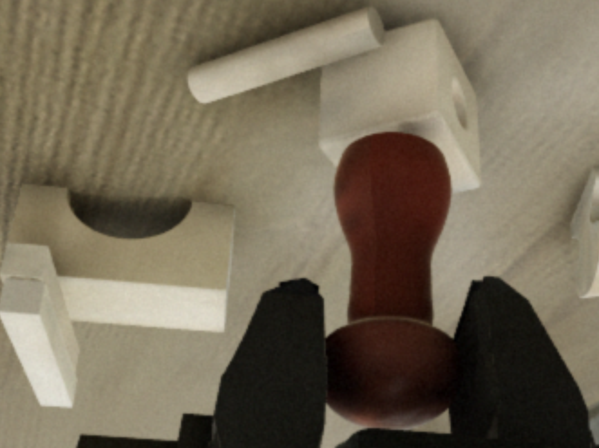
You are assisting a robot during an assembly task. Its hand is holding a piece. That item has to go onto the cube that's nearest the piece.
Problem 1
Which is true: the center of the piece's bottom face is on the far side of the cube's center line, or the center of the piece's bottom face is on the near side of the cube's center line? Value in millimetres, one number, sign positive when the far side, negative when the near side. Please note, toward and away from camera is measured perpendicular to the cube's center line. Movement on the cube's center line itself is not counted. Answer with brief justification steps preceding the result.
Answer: Leading end at (393, 162), cube at (402, 169)
Gap along the axis ≈ 6.6 mm
Pushed straight on, it lands at (393, 137)
Its miss has a component of 32.0 px to the near side
Scale that way ≈ 2.68 px/mm
Offset = 32.0 / 2.68 = 11.9 mm
So: -11.9

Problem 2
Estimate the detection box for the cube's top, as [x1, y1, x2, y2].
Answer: [316, 116, 482, 214]

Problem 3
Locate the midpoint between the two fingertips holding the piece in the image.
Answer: (386, 325)

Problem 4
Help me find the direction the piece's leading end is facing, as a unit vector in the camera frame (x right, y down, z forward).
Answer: [0.00, -0.89, 0.45]

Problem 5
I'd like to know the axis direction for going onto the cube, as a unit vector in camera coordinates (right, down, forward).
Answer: [-0.01, -0.89, 0.46]

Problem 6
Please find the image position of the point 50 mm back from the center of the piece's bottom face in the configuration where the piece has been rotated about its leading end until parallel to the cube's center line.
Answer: (392, 382)

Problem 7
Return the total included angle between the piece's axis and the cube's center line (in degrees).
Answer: 1 degree
